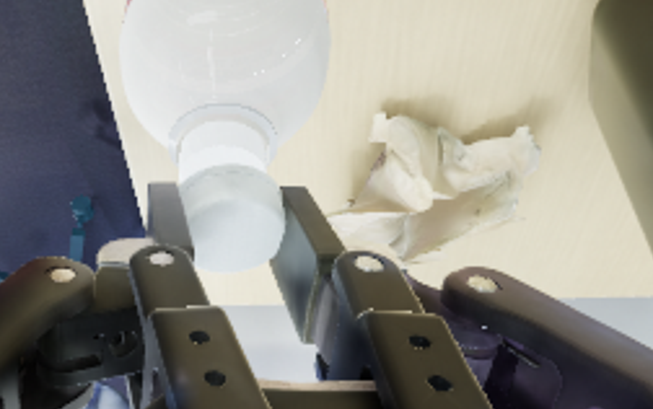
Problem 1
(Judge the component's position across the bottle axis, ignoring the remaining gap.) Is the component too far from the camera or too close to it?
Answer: Too far from the camera, by 1.5 mm.
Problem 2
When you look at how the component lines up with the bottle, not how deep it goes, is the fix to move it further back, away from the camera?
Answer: No
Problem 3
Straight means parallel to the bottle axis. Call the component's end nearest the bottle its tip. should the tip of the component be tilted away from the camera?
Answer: no
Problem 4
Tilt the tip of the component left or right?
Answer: Right
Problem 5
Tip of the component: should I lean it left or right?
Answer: Right.
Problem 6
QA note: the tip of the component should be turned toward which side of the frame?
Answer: Right
